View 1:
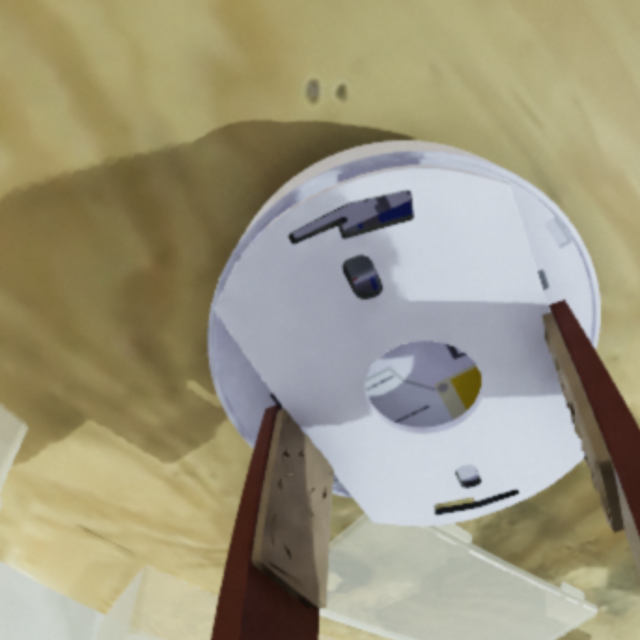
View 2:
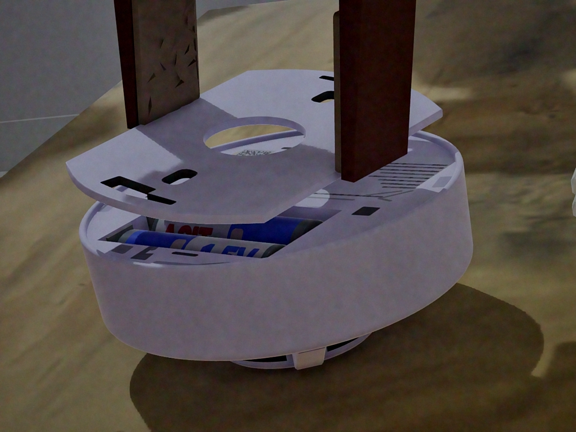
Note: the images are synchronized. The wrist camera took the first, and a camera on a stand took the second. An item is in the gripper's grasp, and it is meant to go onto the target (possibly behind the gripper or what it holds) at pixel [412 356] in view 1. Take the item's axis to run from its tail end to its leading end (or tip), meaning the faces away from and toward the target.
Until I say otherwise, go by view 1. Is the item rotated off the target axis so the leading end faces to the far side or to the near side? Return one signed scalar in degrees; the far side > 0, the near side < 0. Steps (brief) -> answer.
If it were straight, the item would be seen about 36° from end-on
It's seen about 39° from end-on
Its tail end leans 39 - 36 = 3° to the far side, so its leading end points to the near side
Final answer: -3
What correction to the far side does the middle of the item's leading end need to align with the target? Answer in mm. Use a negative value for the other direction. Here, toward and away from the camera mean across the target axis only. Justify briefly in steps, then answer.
View 1: leading end at (422, 385), target at (412, 356)
View 2: leading end at (257, 143), target at (270, 195)
Let g be the gap along the axis, d the offset away from view 1's camera, and s the offset to the right in view 1
s ≈ 0.3 mm
In view 1 it looks 6.8 mm out along the axis: 0.54 g + 0.84 d = 6.8
In view 2 it looks 13.1 mm out along the axis: 0.95 g + 0.2 d + 0.24 s = 13.1
Solving: g = 13.9 mm, d = -0.8 mm
Final answer: +0.8
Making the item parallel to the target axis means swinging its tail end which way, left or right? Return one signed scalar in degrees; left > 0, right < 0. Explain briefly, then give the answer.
Leading end at (422, 385)
10 mm back along its center line: (424, 416)
If it were straight, that would be at (431, 413)
The difference has a component of 7.7 px left
At about 4.95 px/mm, that's 7.7 / 4.95 = 1.6 mm
Its tail end leans asin(1.6 / 10) = 9° that way, so its leading end points right
Final answer: -9
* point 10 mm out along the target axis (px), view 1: (419, 379)
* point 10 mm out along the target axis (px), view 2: (263, 157)
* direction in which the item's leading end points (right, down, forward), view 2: [0.05, 0.91, 0.42]
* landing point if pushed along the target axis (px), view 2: (268, 196)
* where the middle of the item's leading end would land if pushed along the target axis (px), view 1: (412, 353)
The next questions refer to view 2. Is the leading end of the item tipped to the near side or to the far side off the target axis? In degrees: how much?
far side, 6 degrees
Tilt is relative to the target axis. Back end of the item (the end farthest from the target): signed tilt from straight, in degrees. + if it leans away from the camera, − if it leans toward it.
-6°
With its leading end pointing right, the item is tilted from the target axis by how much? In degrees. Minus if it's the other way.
-7
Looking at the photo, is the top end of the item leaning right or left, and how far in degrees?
Right, 7°
